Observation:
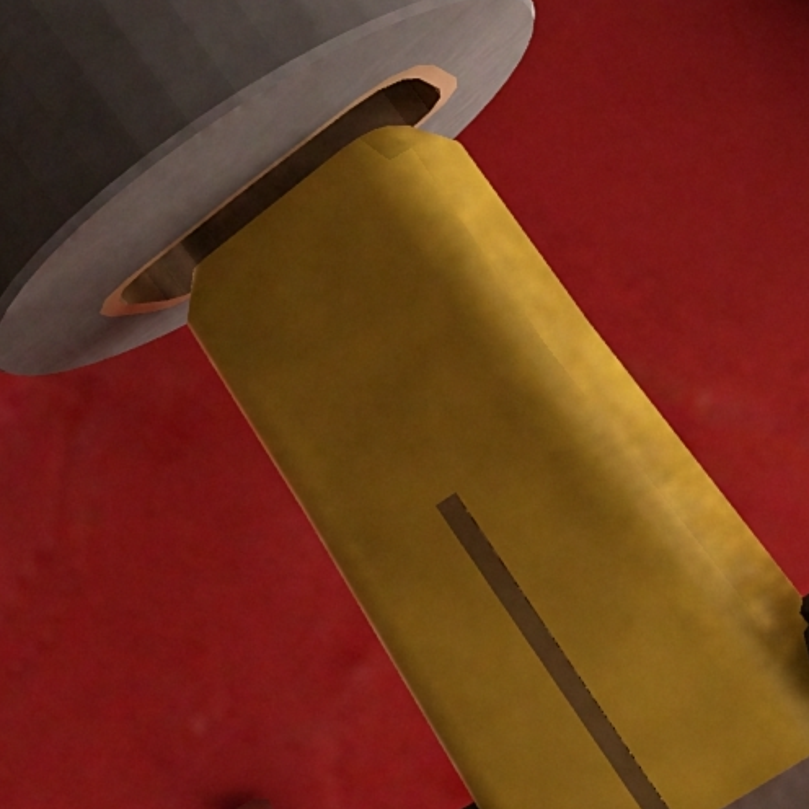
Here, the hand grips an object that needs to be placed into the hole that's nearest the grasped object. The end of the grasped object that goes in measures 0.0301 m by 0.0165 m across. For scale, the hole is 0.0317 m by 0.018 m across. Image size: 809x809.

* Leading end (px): (302, 199)
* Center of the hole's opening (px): (285, 195)
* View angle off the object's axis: 78 degrees
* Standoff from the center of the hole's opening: 1.7 mm
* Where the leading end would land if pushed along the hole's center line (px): (290, 183)
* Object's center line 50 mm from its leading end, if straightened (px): (649, 670)

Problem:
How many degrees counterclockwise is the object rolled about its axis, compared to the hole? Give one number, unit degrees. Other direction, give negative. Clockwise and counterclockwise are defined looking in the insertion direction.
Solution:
11

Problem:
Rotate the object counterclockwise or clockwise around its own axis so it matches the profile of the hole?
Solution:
Clockwise

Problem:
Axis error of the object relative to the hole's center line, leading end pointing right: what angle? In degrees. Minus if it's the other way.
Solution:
2

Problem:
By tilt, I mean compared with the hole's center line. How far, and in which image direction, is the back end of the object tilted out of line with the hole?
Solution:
2° to the left

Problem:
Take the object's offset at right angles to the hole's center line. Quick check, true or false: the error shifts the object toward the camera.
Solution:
True

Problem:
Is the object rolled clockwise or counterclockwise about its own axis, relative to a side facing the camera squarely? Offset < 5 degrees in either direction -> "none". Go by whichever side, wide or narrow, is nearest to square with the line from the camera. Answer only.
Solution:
Counterclockwise

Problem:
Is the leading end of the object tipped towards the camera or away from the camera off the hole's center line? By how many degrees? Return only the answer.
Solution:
Towards, 1 degree

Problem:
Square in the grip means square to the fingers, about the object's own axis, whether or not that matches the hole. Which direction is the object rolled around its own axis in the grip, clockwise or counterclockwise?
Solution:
Counterclockwise
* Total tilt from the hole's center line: 3 degrees
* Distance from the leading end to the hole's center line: 2.5 mm
